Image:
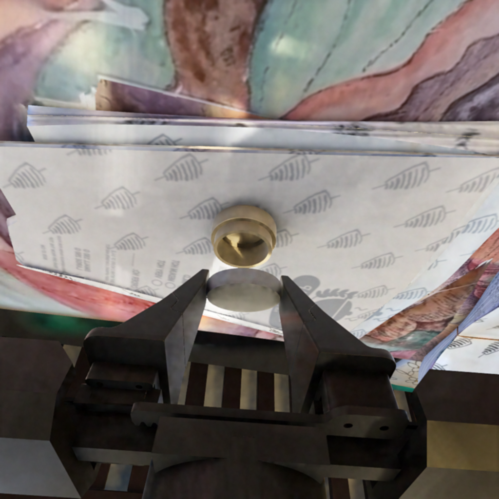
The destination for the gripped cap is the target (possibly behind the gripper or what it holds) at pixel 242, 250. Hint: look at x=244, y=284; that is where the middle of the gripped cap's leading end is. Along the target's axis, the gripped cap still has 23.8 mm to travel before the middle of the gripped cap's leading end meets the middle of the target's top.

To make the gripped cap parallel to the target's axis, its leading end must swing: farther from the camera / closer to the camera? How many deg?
farther, 10°
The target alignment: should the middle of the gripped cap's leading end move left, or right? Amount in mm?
left, 1.9 mm
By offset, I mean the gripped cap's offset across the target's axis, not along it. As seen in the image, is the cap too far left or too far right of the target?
Too far right
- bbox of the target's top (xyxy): [213, 230, 272, 268]
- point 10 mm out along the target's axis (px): x=241, y=264
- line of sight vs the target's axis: 50°
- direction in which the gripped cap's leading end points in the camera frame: [0.03, -0.86, 0.51]
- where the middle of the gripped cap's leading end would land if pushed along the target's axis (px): x=245, y=250
